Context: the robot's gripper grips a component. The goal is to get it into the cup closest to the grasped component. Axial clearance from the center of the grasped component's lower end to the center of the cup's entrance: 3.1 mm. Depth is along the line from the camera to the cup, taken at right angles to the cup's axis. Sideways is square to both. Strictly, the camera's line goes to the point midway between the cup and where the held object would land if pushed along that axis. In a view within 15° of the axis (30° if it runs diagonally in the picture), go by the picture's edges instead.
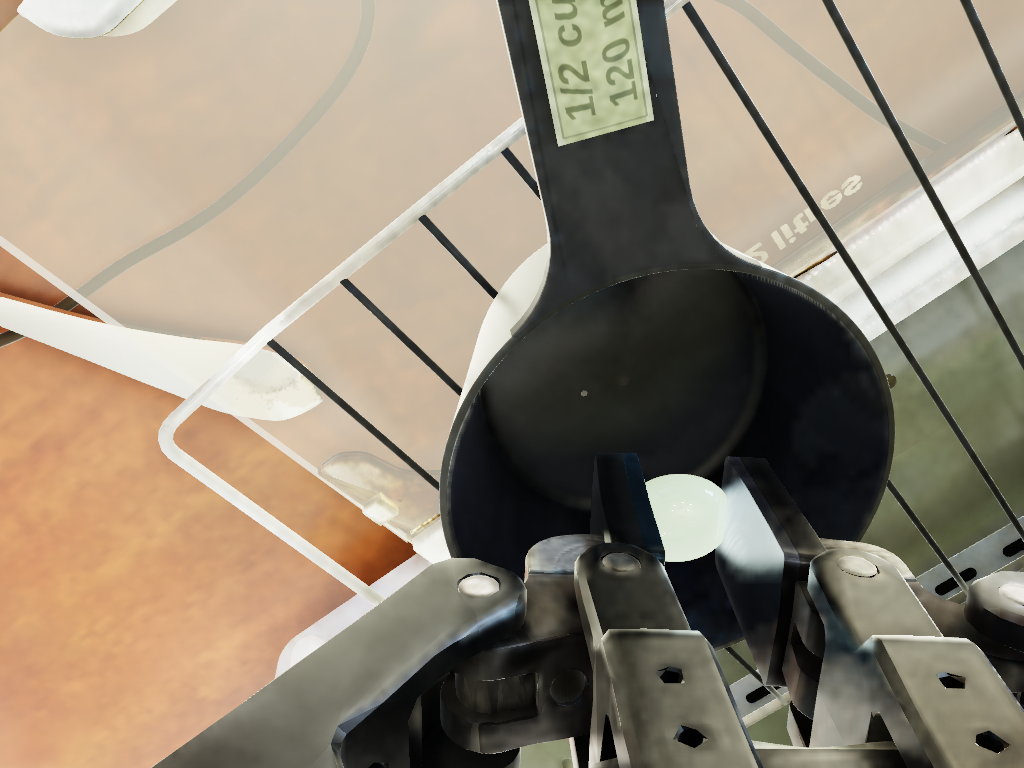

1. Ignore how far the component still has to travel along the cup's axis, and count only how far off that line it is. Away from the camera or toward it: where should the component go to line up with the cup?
Away from it
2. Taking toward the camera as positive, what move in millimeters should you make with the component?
-0.9 mm
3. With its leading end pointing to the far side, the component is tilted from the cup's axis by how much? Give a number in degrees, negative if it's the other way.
-4
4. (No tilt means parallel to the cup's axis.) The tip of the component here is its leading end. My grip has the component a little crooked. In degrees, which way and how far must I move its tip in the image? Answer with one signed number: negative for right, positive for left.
11°
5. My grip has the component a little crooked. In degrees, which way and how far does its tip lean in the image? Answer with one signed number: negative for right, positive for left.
-11°
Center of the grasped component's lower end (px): (674, 501)
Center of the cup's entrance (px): (670, 493)
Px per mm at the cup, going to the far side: 4.1
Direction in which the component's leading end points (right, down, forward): [0.00, -0.67, 0.74]
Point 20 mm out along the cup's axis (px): (704, 574)
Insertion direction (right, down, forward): [-0.14, -0.56, 0.82]
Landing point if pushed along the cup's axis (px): (669, 490)
